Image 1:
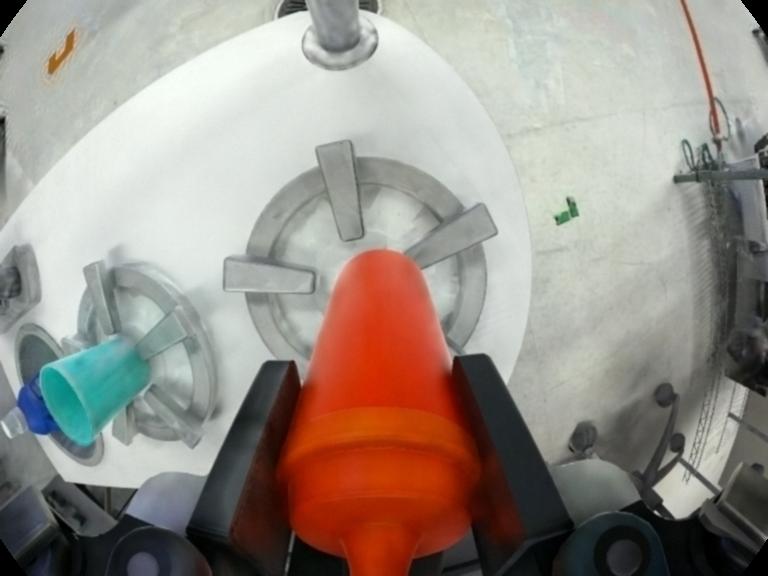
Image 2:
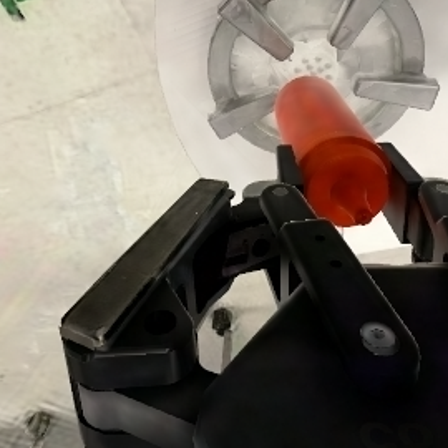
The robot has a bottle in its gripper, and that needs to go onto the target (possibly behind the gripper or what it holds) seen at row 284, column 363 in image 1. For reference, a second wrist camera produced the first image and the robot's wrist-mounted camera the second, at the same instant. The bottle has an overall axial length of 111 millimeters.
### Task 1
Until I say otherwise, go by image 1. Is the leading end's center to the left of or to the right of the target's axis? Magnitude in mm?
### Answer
8 mm right
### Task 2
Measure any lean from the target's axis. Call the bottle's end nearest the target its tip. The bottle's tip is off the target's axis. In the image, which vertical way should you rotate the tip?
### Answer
Down
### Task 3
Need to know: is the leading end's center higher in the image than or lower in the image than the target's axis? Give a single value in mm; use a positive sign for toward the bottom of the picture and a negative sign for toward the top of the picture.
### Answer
-3
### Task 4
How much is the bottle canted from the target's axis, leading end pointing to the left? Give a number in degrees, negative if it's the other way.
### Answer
-1.6
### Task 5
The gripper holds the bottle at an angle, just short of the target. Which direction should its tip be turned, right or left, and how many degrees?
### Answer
Left, 1.6 degrees
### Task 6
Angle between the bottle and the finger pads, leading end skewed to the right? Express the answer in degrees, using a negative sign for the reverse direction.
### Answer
0.9
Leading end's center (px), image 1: (381, 292)
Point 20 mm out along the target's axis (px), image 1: (362, 292)
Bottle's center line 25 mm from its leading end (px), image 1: (381, 323)
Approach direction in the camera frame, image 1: [-0.04, -0.18, 0.98]
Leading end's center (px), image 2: (307, 107)
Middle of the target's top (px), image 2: (314, 73)
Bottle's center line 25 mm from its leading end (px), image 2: (314, 121)
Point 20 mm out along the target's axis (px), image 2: (318, 88)
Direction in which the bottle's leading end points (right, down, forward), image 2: [0.02, -0.30, 0.95]
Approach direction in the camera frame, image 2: [0.05, -0.50, 0.86]
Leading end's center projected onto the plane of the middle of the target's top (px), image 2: (301, 78)
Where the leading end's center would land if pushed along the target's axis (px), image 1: (378, 277)
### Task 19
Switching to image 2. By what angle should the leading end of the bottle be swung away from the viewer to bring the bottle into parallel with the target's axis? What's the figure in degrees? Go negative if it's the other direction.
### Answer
-11.7
